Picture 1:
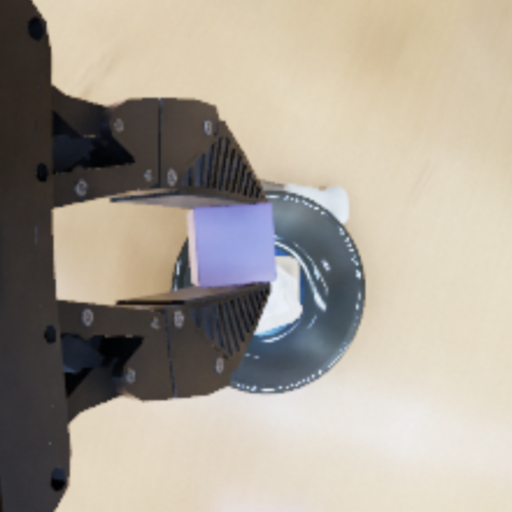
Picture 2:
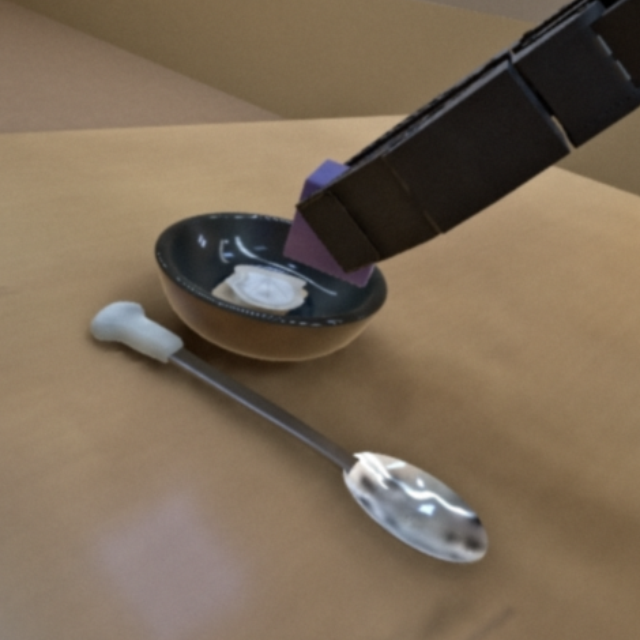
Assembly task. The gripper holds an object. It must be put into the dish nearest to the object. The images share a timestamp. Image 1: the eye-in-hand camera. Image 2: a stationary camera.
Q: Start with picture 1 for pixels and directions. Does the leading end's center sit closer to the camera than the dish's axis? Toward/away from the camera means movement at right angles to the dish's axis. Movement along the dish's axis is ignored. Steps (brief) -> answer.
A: Picture 1: leading end at (224, 245), dish at (274, 294)
Picture 2: leading end at (332, 256), dish at (272, 258)
Let g be the gap along the axis, d the offset away from picture 1's camera, and s the offset downward in picture 1
s ≈ -17.6 mm
In picture 1 it looks -24.6 mm out along the axis: 0.32 g + 0.94 d + 0.1 s = -24.6
In picture 2 it looks 5.2 mm out along the axis: 0.9 g + 0.19 d + 0.39 s = 5.2
Solving: g = 20.0 mm, d = -31.1 mm
Answer: Yes
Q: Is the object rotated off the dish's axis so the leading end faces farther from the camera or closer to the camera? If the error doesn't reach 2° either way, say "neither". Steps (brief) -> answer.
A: Leading end at (224, 245)
20 mm back along its center line: (232, 245)
If it were straight, that would be at (236, 245)
The difference has a component of 3.9 px closer to the camera
At about 2.58 px/mm, that's 3.9 / 2.58 = 1.5 mm
Its back end leans asin(1.5 / 20) = 4° that way, so its leading end points farther from the camera
Answer: Farther
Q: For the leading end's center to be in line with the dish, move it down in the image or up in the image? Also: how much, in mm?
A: 17.6 mm down
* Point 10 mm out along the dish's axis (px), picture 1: (281, 295)
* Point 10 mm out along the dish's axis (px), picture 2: (276, 236)
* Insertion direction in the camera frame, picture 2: [-0.18, 0.92, 0.36]
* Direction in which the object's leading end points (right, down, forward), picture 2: [-0.24, 0.89, 0.39]
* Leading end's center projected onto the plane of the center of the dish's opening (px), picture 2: (319, 305)
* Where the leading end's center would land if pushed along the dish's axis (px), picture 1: (213, 246)
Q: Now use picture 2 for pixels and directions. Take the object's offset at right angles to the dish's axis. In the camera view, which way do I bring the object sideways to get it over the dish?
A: To the left
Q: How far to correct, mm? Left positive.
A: 21.7 mm
